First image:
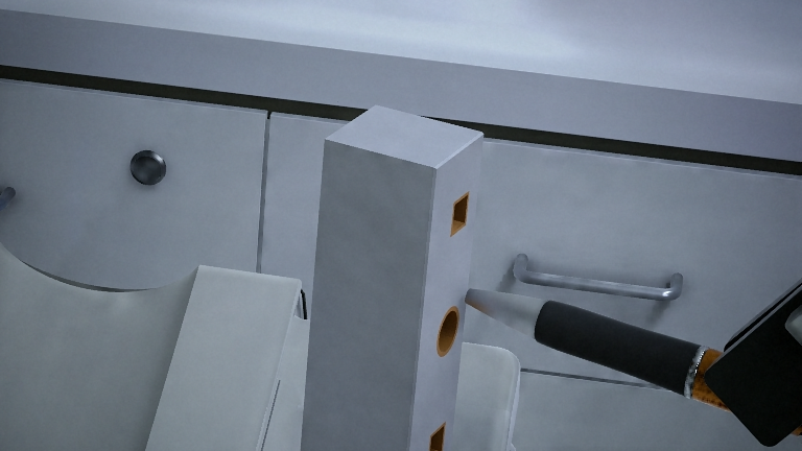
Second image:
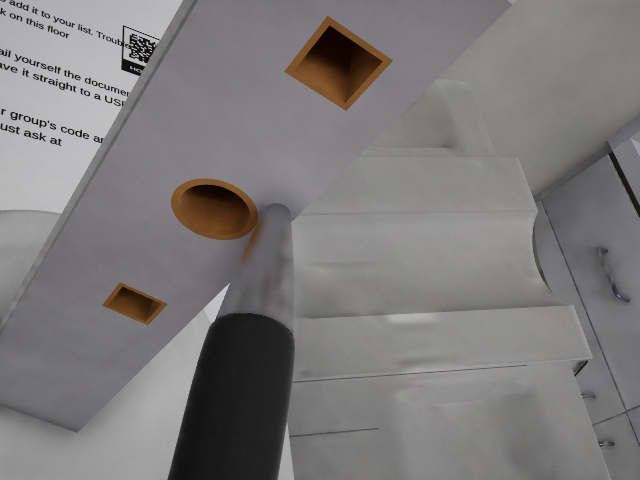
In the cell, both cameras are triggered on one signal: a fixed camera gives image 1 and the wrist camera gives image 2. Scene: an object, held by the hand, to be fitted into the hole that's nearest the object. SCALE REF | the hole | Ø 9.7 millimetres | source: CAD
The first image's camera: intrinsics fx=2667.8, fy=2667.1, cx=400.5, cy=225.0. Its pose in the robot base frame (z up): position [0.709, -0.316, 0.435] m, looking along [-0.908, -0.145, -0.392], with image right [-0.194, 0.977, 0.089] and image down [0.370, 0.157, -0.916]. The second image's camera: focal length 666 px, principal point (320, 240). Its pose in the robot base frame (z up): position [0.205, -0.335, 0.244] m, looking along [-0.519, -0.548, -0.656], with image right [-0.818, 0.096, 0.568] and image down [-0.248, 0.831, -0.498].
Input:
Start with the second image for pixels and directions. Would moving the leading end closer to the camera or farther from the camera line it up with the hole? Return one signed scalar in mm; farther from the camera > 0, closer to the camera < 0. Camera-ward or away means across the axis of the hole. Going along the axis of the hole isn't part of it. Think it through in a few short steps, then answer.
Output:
The second image: leading end at (277, 211), hole at (214, 210)
The first image: leading end at (467, 295), hole at (447, 331)
Let g be the gap along the axis, d the offset away from the second image's camera, and s the offset to the right in the second image
s ≈ 8.1 mm
In the second image it looks -2.2 mm out along the axis: 0.75 g + 0.66 d - 0.04 s = -2.2
In the first image it looks -9.0 mm across the axis (down is positive): 0.68 d - 0.73 s = -9.0
Solving: g = 1.5 mm, d = -4.5 mm
So: 4.5
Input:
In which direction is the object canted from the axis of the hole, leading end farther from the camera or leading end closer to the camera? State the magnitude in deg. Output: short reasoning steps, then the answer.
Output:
If it were straight, the object would be seen about 47° from end-on
It's seen about 51° from end-on
Its tail end leans 51 - 47 = 4° farther from the camera, so its leading end points closer to the camera
So: Closer, 4°
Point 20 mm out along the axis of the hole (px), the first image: (529, 354)
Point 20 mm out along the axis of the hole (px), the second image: (177, 334)
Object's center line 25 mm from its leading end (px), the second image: (241, 389)
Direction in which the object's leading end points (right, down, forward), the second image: [0.12, -0.79, 0.60]
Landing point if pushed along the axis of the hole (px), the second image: (279, 203)
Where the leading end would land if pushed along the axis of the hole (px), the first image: (462, 294)
